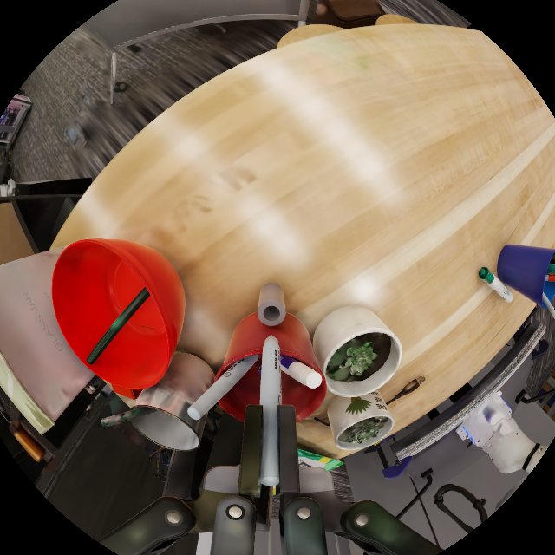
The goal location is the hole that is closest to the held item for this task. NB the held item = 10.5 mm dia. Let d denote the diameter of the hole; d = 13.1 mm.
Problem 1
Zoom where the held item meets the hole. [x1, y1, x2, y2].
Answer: [230, 290, 330, 390]
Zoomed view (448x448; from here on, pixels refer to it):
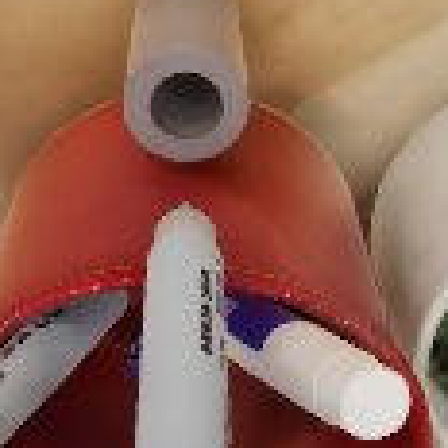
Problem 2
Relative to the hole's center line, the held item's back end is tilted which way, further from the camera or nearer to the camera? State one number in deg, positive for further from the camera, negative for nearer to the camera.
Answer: 2
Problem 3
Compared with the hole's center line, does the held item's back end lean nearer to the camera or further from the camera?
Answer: Further
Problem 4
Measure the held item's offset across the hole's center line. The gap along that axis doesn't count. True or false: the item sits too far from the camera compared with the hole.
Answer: True
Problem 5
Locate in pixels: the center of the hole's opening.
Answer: [186, 106]
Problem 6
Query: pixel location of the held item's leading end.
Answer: [186, 204]
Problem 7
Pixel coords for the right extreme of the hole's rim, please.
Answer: [223, 106]
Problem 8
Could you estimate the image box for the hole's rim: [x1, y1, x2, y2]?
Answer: [149, 72, 223, 139]
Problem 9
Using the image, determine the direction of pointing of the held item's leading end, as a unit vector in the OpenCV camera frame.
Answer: [-0.02, -0.31, 0.95]
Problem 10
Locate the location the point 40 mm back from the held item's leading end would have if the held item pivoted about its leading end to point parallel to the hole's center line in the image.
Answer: [185, 374]
